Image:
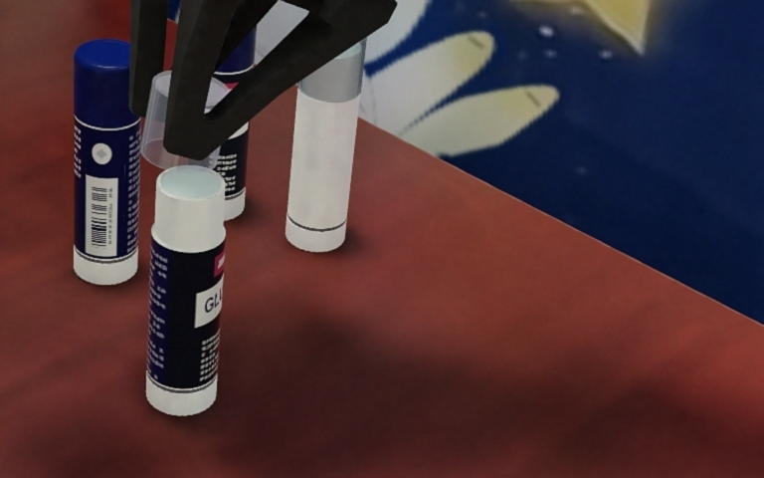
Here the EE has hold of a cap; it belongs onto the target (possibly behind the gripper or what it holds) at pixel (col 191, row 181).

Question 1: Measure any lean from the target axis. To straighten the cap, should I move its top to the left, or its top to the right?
Top to the left
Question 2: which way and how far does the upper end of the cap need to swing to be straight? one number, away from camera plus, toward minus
-4°
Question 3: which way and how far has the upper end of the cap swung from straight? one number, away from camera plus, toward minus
+4°
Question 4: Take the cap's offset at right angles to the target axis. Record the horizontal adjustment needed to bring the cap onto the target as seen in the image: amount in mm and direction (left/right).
4.3 mm right
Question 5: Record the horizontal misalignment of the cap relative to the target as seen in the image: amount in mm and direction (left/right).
4.3 mm left
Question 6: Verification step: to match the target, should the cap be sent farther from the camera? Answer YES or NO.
YES
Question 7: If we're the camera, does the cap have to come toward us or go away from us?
away from us
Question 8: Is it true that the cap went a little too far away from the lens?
No
